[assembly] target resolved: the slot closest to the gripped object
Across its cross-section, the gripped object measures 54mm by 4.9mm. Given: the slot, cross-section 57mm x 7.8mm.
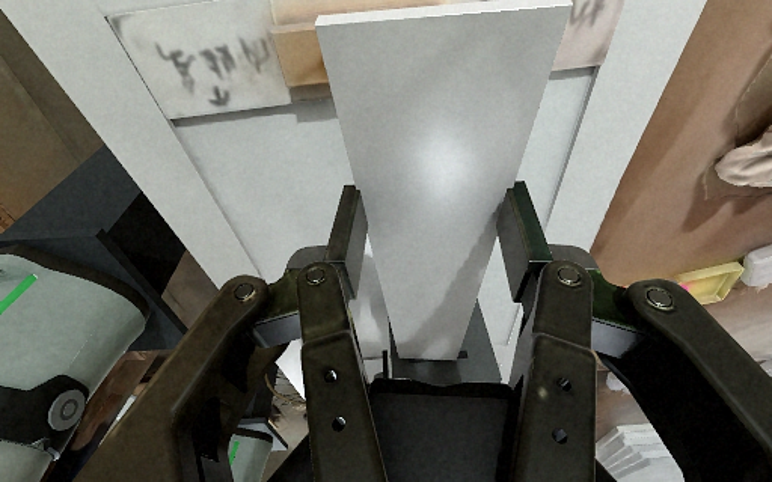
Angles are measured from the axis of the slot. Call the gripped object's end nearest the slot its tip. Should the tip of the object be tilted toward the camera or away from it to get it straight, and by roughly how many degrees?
Toward the camera, 11°
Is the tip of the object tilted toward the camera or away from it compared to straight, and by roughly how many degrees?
Away from the camera, 11°
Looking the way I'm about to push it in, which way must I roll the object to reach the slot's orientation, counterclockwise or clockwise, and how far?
Counterclockwise, 8°.
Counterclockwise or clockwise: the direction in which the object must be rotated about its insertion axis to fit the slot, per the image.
counterclockwise
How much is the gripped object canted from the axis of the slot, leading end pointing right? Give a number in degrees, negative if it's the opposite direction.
-1
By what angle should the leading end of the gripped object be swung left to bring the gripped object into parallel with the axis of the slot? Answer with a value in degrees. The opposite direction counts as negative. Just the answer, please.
-1
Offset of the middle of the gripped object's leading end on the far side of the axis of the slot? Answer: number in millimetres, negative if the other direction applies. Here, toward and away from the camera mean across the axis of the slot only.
-3.3
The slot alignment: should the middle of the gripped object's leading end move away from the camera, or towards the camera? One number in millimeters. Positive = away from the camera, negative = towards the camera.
+3.3
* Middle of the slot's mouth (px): (437, 356)
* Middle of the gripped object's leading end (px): (427, 356)
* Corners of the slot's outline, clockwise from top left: (408, 355), (466, 350), (468, 357), (408, 363)
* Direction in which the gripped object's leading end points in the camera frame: [0.10, 0.55, 0.83]
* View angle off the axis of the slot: 25°
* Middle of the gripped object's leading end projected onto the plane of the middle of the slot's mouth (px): (427, 359)
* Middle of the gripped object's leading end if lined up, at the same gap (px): (437, 353)
